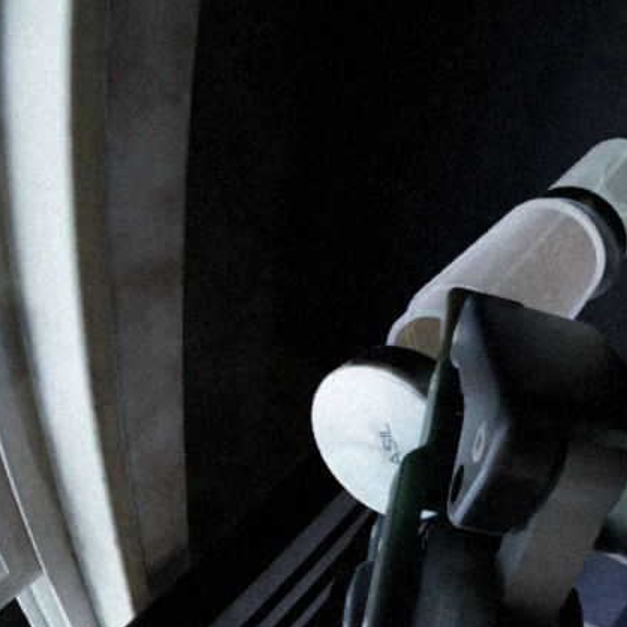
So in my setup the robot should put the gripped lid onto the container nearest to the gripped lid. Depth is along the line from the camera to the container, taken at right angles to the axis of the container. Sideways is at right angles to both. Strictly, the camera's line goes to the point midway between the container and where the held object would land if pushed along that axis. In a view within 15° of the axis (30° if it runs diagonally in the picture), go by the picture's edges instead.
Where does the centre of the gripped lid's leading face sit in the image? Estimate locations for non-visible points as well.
(410, 422)

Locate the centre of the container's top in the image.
(443, 369)

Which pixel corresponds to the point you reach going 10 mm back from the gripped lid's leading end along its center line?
(389, 441)

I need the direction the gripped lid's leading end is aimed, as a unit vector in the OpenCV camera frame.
[0.52, -0.26, 0.82]

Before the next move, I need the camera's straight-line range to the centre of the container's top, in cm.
20.0 cm

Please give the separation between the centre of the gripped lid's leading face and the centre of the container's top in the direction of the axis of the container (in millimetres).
24.0 mm

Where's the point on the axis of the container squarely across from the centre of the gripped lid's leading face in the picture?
(399, 418)

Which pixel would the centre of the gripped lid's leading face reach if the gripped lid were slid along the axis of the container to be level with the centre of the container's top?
(454, 373)

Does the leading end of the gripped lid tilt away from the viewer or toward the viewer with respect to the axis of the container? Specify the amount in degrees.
Away, 5°

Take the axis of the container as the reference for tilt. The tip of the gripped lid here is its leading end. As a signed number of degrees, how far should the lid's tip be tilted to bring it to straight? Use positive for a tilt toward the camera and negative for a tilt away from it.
+5°

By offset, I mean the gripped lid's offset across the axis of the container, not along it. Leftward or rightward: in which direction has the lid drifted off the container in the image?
Rightward
